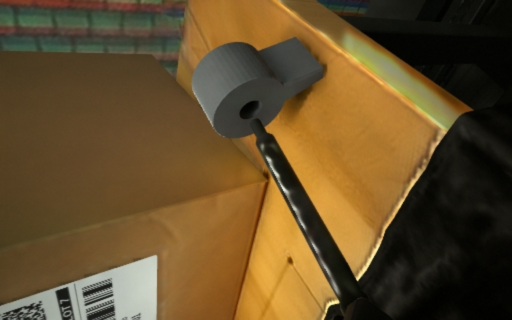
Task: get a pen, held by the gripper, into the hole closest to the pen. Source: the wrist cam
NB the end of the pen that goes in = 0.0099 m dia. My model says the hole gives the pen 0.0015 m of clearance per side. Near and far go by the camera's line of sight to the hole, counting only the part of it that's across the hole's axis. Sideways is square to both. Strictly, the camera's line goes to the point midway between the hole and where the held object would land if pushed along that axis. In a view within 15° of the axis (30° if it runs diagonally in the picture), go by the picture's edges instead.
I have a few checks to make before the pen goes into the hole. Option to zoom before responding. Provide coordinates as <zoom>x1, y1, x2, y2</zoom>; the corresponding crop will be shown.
<zoom>220, 70, 320, 170</zoom>
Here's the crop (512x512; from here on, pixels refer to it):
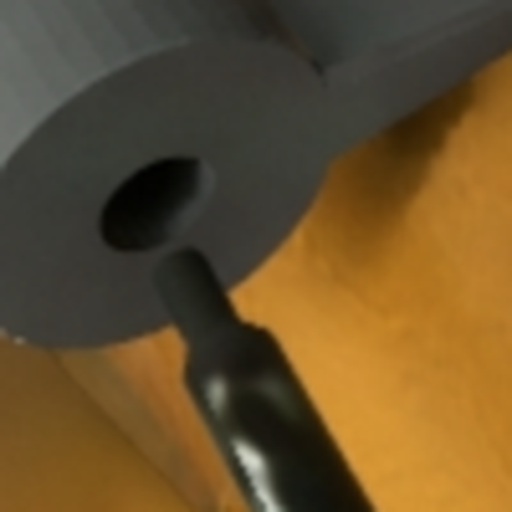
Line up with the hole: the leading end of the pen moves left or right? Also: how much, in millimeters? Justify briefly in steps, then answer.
Leading end at [179, 270], hole at [156, 205]
Gap along the axis ≈ 8.2 mm
Pushed straight in, it lands at [142, 214]
Its miss has a component of 16.9 px left
Scale that way ≈ 9.86 px/mm
Offset = 16.9 / 9.86 = 1.7 mm
=> 1.7 mm right
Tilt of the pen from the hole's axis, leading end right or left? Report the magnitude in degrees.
3 degrees right
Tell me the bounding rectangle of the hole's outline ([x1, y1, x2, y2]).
[98, 156, 213, 252]
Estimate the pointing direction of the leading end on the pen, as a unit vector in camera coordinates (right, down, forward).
[-0.37, -0.74, 0.56]
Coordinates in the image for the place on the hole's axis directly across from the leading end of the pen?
[193, 260]
